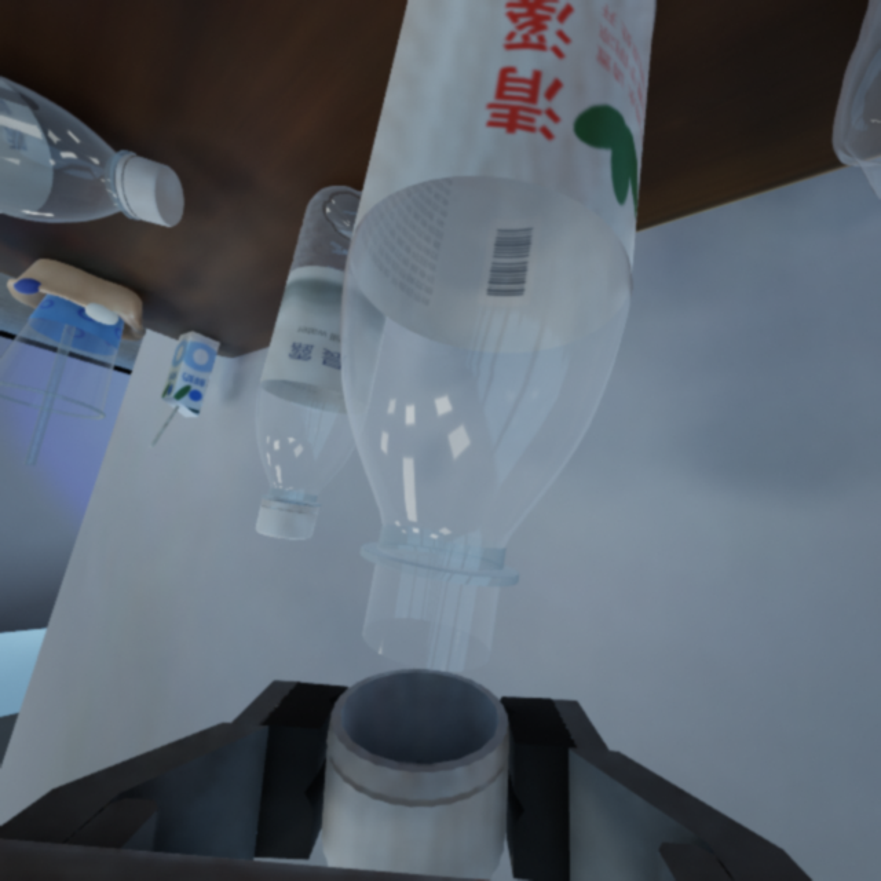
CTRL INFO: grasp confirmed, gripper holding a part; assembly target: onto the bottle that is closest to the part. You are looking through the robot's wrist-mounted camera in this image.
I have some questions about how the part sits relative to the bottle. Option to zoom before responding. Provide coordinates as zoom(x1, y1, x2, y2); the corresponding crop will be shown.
zoom(230, 451, 660, 881)
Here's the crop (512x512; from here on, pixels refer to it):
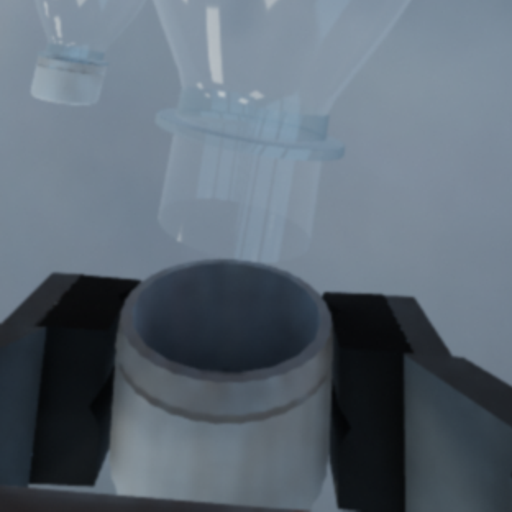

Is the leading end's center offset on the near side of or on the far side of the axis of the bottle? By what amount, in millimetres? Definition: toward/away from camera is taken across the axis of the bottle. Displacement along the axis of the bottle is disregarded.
near side, 8 mm

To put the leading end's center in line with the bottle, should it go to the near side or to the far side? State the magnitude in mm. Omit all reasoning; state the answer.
far side, 8 mm

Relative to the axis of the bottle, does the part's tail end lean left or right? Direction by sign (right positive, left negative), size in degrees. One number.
6.7

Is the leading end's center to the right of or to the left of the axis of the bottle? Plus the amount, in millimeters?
right, 1 mm
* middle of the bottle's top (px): (248, 137)
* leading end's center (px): (227, 306)
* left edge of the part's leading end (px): (124, 299)
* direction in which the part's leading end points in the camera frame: [0.05, -0.99, 0.16]
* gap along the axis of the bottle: 23 mm
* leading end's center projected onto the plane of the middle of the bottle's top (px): (252, 146)
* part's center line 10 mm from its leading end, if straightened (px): (215, 382)
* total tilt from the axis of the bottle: 6.8°
